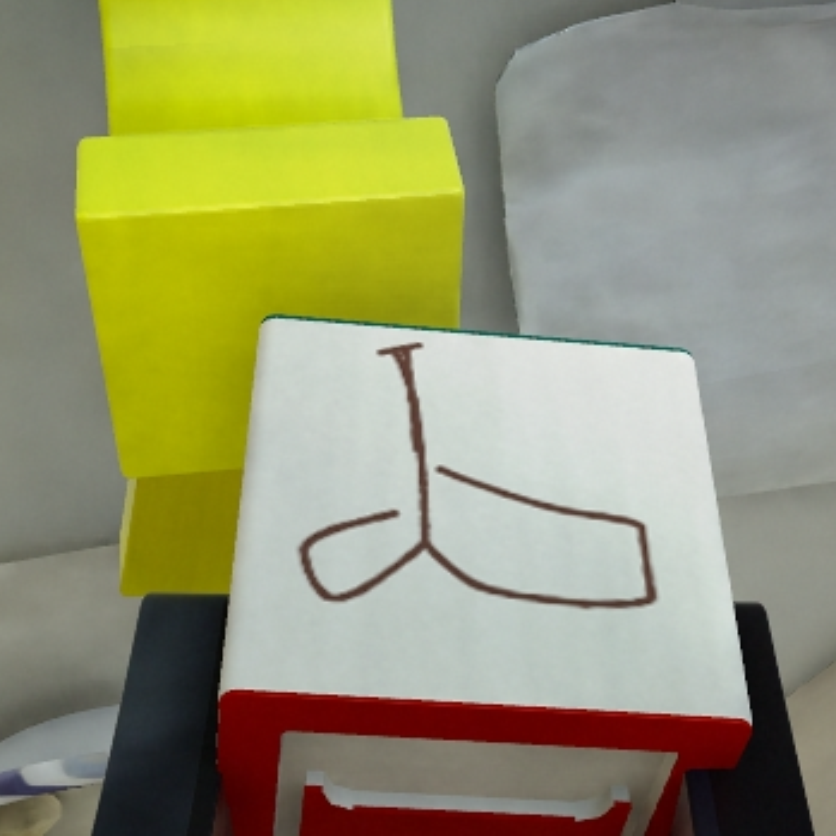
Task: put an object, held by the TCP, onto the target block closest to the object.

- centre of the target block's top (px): [282, 346]
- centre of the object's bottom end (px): [455, 473]
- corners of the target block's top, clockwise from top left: [71, 214], [468, 190], [456, 456], [120, 484]
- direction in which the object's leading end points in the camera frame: [-0.02, -0.73, 0.69]
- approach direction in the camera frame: [-0.15, -0.70, 0.70]
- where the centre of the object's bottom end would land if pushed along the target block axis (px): [427, 327]
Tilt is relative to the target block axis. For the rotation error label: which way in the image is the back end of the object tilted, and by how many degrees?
Left, 8°
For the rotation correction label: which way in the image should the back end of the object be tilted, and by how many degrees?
Right, 8°
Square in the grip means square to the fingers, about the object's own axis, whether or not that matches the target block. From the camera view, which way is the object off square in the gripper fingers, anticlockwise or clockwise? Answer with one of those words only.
clockwise
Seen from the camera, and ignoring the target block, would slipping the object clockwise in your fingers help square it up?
No
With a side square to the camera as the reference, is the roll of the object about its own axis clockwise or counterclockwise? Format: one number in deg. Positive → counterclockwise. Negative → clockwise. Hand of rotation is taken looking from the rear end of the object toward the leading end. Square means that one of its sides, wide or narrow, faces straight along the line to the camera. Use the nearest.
-7
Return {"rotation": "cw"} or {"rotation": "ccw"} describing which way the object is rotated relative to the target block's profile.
{"rotation": "cw"}
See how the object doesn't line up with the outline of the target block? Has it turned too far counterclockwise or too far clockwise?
clockwise
